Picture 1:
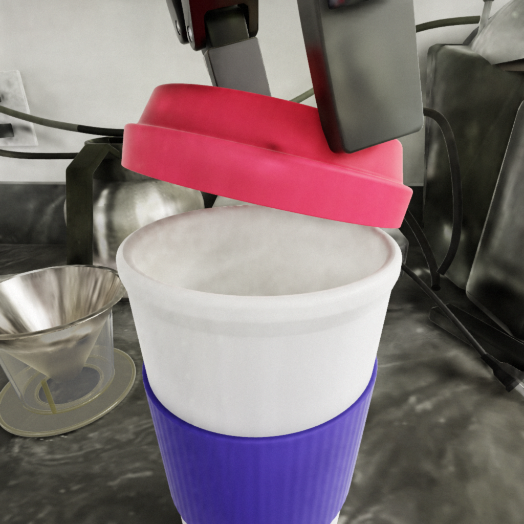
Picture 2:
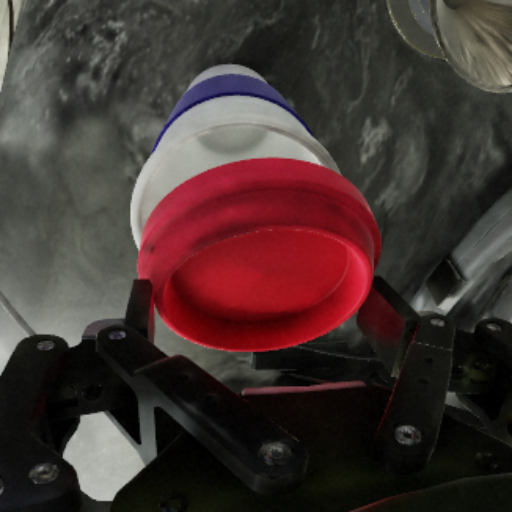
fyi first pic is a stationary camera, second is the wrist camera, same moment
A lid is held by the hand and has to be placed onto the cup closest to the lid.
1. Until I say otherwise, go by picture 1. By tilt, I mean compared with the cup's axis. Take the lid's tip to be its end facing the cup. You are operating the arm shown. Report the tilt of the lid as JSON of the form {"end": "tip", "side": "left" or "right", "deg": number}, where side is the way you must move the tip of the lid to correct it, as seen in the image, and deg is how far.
{"end": "tip", "side": "right", "deg": 12}
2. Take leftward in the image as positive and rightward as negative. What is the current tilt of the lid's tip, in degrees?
12°
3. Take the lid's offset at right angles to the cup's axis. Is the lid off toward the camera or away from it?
away
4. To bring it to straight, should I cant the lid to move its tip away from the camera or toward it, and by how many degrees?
Tip away from the camera, 9°
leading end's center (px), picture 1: x=263, y=193
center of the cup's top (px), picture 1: x=259, y=236
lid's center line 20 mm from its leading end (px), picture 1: x=276, y=132
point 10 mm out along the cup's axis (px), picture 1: x=259, y=206
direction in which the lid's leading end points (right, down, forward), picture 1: [-0.22, 0.95, 0.24]
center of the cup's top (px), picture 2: x=240, y=224
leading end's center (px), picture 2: x=258, y=251
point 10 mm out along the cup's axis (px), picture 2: x=242, y=238
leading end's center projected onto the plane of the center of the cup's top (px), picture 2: x=256, y=233
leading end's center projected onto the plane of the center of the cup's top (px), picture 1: x=263, y=229
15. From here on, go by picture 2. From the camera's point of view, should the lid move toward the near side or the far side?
Toward the near side.
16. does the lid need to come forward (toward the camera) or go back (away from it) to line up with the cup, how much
forward, 5 mm
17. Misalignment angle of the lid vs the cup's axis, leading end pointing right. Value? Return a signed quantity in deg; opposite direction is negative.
-1
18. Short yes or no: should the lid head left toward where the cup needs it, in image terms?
Yes
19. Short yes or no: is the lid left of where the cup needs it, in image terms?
No
